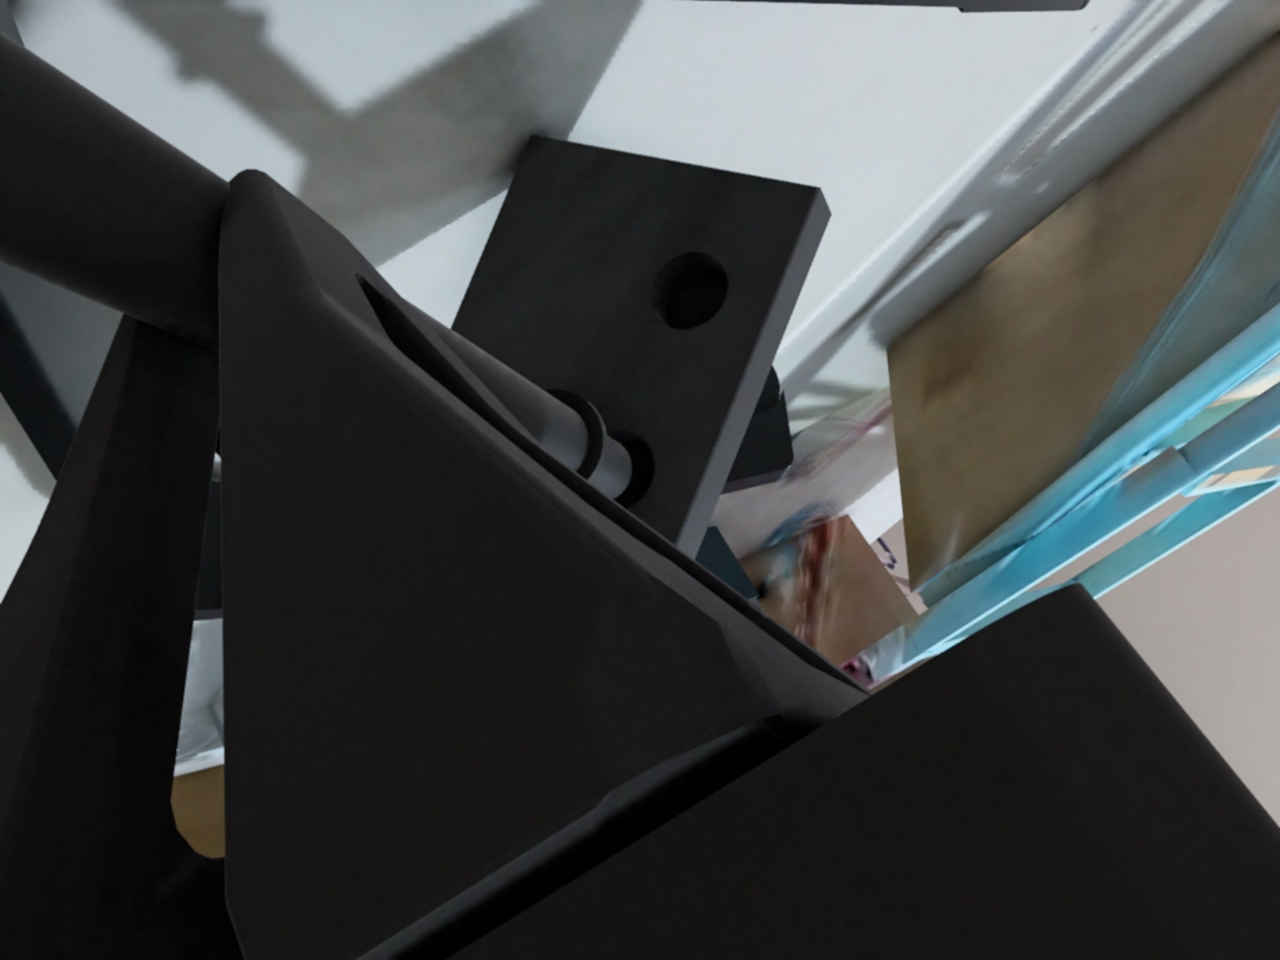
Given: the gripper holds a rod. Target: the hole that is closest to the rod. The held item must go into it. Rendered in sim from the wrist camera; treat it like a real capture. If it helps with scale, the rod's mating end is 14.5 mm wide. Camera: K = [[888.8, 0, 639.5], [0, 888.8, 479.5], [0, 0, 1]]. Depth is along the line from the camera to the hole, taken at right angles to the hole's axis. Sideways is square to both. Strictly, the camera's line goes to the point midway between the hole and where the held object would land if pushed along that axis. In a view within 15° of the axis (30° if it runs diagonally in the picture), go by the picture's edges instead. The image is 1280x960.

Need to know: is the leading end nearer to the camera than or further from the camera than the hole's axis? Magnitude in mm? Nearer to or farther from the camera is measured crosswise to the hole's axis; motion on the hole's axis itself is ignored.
Further, 0.2 mm
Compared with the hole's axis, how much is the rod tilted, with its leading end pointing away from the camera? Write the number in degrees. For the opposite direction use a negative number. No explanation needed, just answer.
7
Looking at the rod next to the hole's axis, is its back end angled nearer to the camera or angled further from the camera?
Nearer
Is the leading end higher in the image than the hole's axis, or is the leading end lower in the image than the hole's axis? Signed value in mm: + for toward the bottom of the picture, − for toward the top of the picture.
1.6
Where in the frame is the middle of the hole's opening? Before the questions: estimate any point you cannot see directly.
(615, 470)
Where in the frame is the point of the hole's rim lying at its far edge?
(583, 453)
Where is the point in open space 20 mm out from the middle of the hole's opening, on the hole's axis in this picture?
(575, 449)
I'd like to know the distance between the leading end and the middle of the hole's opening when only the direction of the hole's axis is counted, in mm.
5.8 mm
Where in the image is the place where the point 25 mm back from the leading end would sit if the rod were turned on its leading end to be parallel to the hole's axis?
(546, 443)
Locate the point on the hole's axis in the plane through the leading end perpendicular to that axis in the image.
(604, 464)
